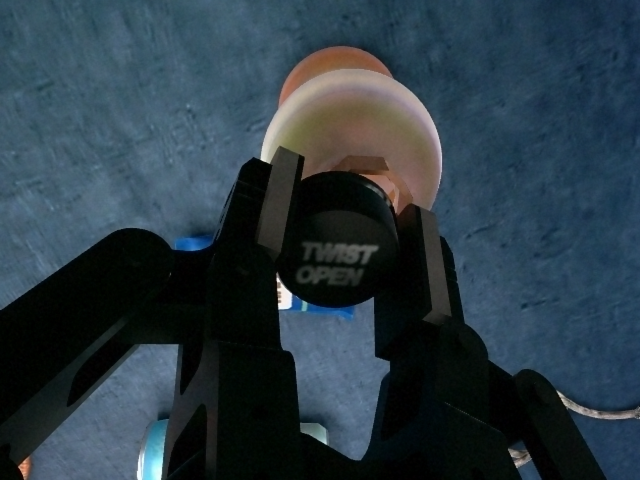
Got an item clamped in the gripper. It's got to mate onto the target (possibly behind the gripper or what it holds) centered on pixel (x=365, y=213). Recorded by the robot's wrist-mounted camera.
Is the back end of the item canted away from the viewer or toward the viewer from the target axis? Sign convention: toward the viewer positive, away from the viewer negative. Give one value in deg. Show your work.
If it were straight, the item would be seen about 23° from end-on
It's seen about 32° from end-on
Its back end leans 32 - 23 = 9° away from the viewer, so its leading end points toward the viewer
Answer: -9

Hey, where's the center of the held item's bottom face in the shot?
x=335, y=225

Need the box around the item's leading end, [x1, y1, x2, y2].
[274, 170, 395, 274]

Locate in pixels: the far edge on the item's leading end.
x=345, y=273

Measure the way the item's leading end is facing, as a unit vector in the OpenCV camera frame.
[-0.02, -0.55, 0.83]

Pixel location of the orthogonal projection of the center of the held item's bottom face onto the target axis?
x=368, y=223

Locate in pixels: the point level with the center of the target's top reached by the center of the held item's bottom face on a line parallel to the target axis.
x=334, y=215

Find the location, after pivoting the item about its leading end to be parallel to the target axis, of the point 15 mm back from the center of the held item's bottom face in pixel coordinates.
x=337, y=250

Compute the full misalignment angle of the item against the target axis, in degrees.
9°
